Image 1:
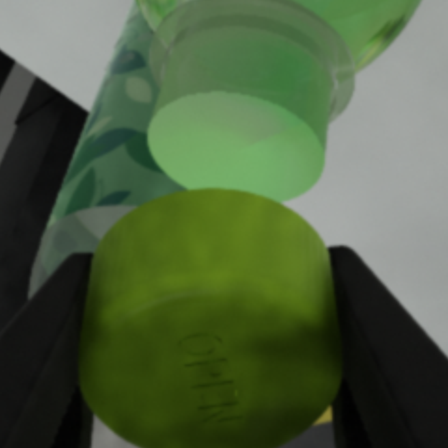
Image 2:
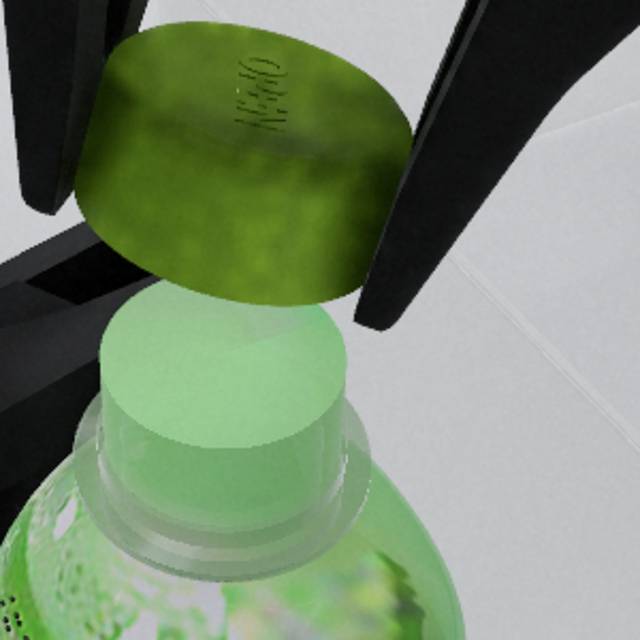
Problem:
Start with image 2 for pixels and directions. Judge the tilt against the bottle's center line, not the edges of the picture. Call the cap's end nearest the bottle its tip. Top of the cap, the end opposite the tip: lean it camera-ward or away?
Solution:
Camera-ward
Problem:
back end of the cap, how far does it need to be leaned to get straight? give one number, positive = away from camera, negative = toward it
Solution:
-10°
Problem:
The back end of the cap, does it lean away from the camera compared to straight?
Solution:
Yes
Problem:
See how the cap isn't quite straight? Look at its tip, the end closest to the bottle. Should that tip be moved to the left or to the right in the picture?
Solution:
Right
